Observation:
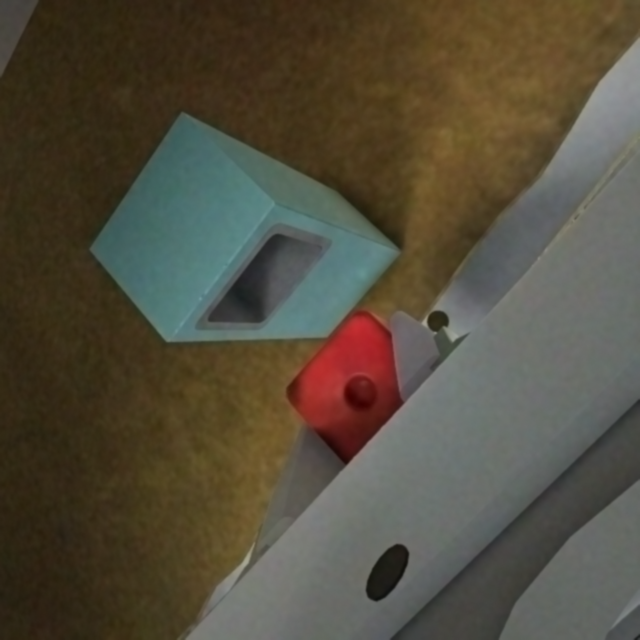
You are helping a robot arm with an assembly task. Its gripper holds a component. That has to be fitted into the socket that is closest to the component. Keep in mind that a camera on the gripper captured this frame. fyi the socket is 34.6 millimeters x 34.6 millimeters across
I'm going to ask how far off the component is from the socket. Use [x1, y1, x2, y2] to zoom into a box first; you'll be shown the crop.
[170, 140, 480, 450]
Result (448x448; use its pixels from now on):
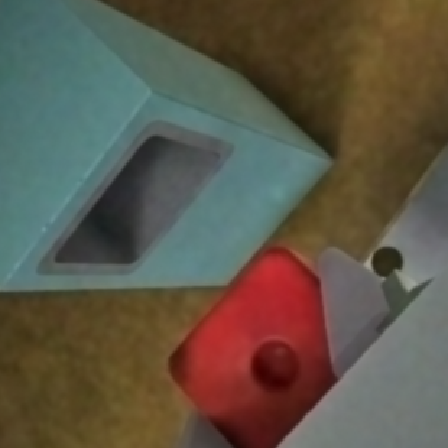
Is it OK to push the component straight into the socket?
No. Twist the component 8.7° counterclockwise, as seen from its rear end. Then slide it straight in.
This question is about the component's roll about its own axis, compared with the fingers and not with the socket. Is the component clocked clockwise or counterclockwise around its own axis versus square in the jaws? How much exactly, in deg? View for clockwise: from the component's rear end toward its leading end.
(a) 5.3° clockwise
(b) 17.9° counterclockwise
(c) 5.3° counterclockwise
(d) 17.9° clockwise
a
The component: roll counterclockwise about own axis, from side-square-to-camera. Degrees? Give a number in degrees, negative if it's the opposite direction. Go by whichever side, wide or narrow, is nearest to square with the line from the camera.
9.3
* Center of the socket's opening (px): [141, 205]
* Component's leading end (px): [239, 308]
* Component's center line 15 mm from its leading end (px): [290, 359]
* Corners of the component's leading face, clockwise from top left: [271, 237], [311, 259], [212, 366], [155, 364]
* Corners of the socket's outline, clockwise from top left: [150, 133], [223, 154], [134, 264], [49, 263]
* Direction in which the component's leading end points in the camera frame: [-0.67, -0.67, 0.32]
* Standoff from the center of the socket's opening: 32.0 mm
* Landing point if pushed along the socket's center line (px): [141, 205]
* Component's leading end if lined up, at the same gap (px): [239, 308]
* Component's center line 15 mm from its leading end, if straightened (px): [289, 360]
